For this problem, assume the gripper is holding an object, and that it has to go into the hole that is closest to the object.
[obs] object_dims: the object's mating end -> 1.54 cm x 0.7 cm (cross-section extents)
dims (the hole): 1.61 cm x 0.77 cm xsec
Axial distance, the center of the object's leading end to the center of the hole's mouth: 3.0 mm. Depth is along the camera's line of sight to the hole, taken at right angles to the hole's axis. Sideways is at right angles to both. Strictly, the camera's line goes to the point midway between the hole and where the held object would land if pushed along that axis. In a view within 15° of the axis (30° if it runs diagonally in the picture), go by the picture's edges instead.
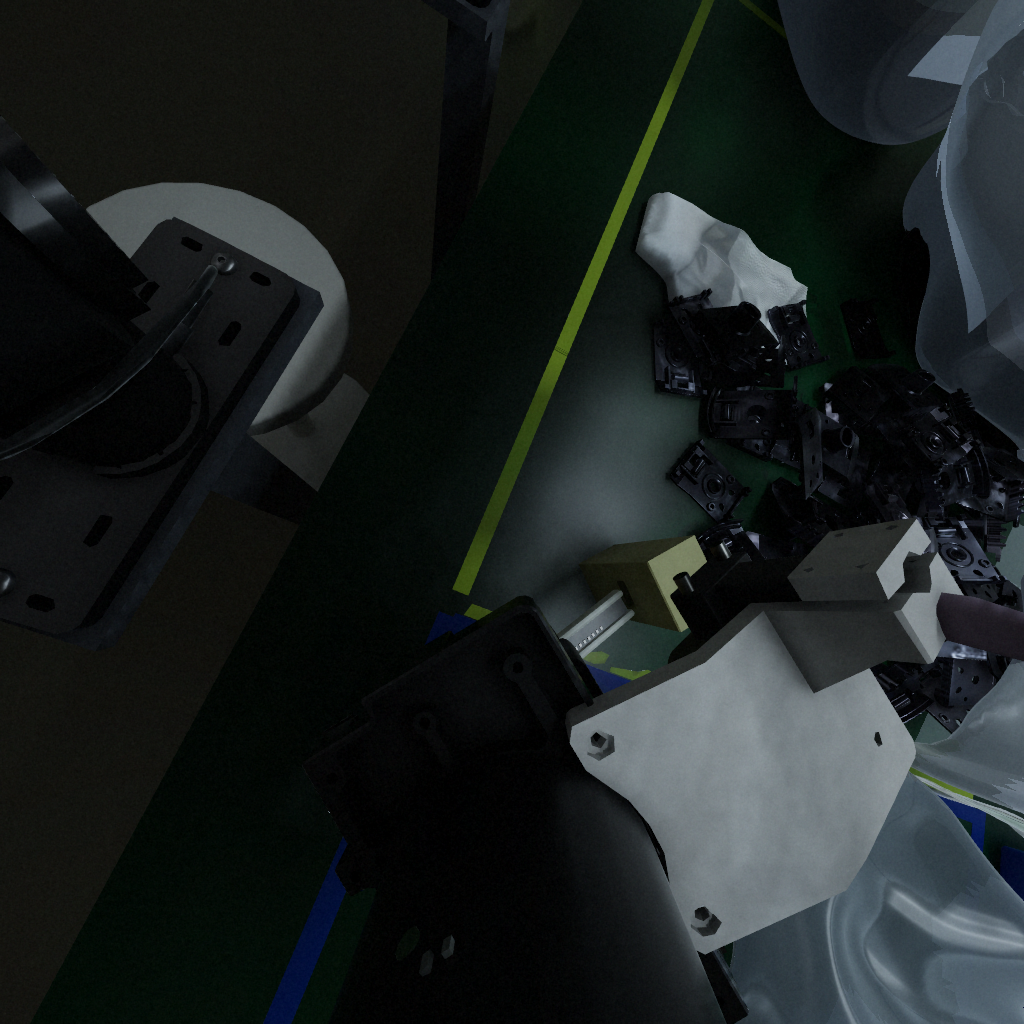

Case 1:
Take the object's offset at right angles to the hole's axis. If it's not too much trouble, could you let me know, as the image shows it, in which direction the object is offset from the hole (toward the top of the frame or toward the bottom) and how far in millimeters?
Toward the bottom of the frame, 2.6 mm
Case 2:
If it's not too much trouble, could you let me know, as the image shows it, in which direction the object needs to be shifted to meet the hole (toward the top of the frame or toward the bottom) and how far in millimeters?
Toward the top of the frame, 2.6 mm
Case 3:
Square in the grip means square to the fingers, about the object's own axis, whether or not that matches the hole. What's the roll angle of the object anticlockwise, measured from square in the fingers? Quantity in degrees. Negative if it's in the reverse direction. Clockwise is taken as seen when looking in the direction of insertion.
-1
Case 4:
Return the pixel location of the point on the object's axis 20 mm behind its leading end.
(597, 623)
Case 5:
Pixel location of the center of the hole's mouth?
(626, 594)
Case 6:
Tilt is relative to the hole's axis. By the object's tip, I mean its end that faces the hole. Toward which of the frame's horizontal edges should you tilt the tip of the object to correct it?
Toward the bottom edge
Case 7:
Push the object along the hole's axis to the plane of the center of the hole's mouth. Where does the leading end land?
(629, 598)
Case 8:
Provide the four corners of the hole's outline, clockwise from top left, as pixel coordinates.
(616, 580), (623, 580), (637, 609), (629, 607)
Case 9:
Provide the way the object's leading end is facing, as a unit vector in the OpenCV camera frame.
[0.80, -0.47, 0.38]
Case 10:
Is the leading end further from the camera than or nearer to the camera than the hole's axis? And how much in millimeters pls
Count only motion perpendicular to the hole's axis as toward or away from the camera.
0.7 mm nearer
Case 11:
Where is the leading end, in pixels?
(625, 601)
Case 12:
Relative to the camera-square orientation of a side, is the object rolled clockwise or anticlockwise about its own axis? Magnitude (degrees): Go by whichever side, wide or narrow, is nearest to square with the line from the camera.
22 degrees clockwise
